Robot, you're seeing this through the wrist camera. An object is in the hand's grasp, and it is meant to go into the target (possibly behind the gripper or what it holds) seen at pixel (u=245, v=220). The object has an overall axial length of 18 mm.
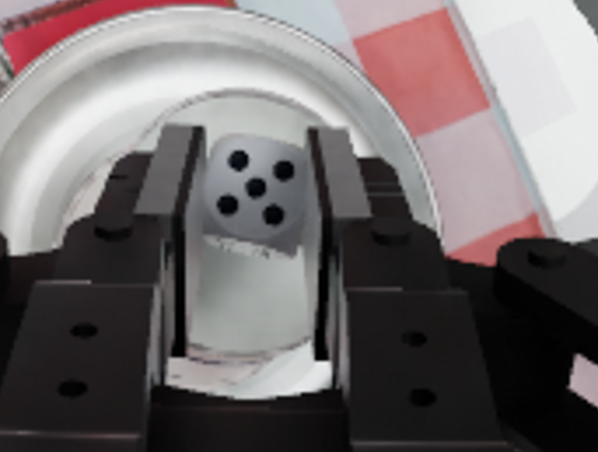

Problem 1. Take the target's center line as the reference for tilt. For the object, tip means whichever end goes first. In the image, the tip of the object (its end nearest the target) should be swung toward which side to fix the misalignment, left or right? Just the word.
left
